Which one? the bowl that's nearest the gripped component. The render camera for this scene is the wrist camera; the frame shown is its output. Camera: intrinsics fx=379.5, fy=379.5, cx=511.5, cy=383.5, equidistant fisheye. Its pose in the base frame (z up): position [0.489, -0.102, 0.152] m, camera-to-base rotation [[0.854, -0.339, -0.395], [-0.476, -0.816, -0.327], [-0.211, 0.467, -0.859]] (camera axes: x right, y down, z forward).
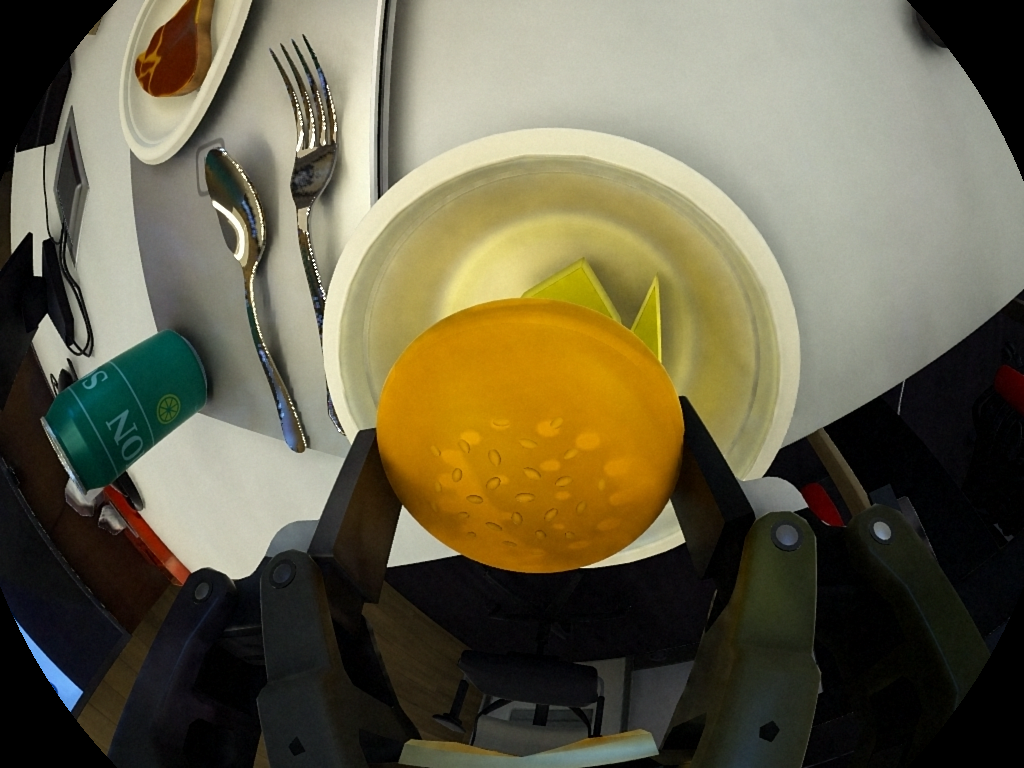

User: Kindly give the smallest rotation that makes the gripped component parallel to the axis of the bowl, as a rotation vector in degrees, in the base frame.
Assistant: [5, -3, 0]

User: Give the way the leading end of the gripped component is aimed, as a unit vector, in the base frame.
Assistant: [-0.06, -0.08, -1.00]

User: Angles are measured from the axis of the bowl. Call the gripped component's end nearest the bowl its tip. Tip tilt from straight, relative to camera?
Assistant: 6° away from the camera.

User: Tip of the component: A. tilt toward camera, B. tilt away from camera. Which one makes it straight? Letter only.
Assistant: A

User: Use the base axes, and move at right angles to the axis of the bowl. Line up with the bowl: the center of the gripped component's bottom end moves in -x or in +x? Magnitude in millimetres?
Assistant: -x, 2.8 mm

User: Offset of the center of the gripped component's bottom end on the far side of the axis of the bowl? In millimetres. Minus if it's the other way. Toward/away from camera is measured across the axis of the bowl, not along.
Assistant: -6.7

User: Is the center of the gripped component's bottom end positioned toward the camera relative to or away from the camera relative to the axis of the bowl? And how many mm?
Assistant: toward, 6.7 mm

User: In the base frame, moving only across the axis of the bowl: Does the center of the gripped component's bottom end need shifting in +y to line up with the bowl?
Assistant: no

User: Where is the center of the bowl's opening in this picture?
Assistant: (543, 413)

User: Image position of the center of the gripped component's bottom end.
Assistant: (526, 445)

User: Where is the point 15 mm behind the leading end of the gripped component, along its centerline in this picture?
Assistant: (513, 485)

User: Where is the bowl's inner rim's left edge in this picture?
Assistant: (337, 354)

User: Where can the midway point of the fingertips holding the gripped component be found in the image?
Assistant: (525, 429)

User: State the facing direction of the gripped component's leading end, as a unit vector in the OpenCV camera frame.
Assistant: [0.20, -0.38, 0.90]

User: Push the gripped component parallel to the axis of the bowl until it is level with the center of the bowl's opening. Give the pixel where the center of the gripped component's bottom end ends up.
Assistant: (542, 392)

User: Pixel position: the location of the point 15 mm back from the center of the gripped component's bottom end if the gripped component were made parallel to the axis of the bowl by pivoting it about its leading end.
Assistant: (513, 490)
